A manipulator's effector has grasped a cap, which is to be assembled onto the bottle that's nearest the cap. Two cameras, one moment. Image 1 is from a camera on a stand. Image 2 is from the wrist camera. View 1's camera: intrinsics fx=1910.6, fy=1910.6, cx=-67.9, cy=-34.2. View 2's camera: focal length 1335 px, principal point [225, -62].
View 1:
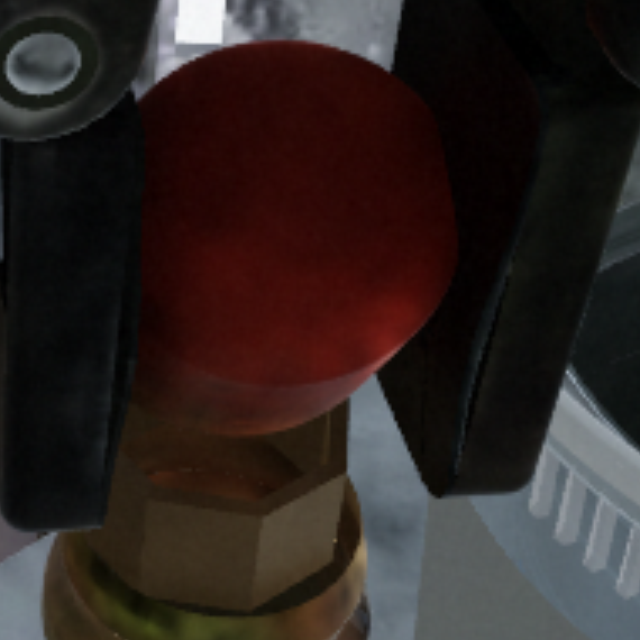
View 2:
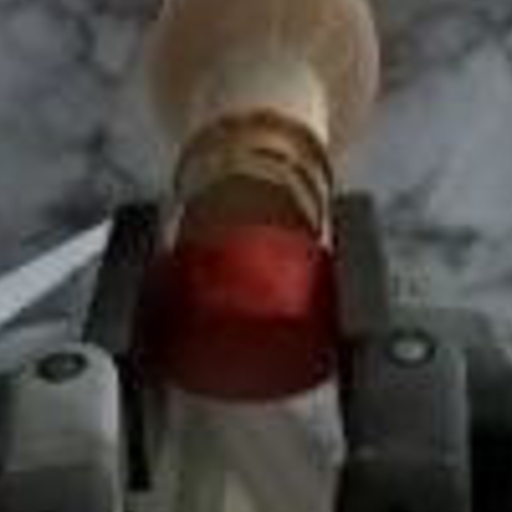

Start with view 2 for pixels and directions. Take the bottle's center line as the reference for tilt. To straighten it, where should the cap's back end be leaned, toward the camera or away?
It should be leaned toward the camera.
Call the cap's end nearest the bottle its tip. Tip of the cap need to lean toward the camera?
No
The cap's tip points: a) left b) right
a
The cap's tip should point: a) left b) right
b
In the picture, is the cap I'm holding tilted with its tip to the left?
Yes
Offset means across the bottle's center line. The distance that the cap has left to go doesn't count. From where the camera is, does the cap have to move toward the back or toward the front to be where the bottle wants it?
back
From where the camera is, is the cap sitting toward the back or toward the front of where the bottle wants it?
front
